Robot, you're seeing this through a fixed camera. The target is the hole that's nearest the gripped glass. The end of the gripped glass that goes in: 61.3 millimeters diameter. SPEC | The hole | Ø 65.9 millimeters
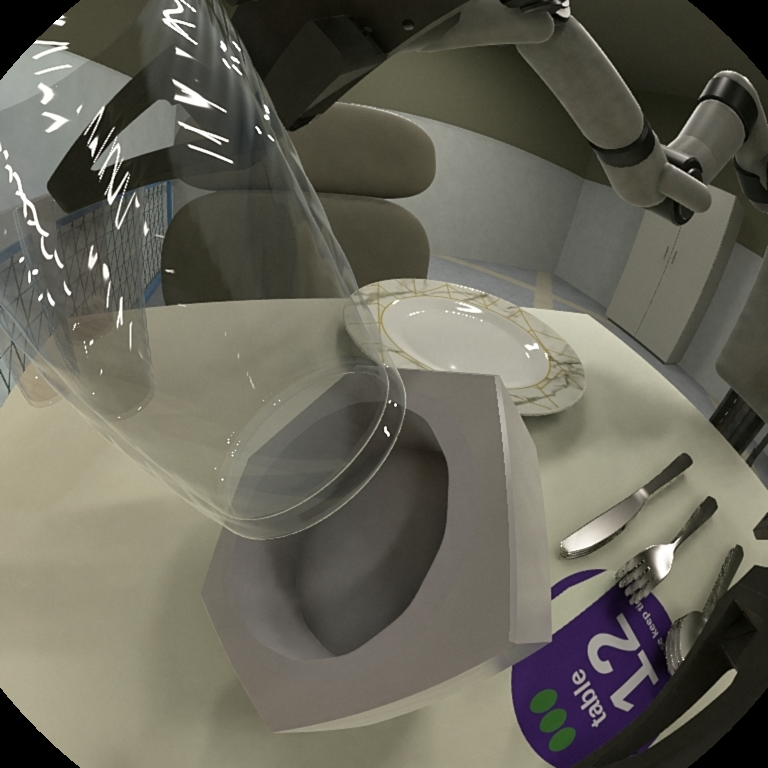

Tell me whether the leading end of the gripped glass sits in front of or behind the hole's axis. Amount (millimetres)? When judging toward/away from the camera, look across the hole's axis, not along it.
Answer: 12 mm behind
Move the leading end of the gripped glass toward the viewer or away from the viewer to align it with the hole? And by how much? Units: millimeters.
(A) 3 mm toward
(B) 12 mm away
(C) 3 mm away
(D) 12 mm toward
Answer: D
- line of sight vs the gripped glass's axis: 60°
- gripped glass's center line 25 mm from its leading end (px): (239, 364)
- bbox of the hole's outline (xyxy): [231, 401, 448, 660]
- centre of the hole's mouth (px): (316, 516)
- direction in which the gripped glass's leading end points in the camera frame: [0.46, 0.73, 0.50]
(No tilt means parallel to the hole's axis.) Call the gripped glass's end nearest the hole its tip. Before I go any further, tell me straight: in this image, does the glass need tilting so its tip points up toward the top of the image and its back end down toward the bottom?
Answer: Yes
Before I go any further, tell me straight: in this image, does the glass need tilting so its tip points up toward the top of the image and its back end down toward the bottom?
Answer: Yes
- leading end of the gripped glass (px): (303, 440)
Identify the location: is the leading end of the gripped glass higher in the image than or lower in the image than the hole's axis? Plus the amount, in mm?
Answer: 13 mm higher
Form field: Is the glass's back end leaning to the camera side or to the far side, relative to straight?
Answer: The back end leans 2° to the camera side.
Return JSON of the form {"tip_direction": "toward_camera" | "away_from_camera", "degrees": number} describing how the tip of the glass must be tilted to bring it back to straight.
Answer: {"tip_direction": "toward_camera", "degrees": 2}
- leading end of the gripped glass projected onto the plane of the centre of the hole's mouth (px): (322, 455)
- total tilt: 9°
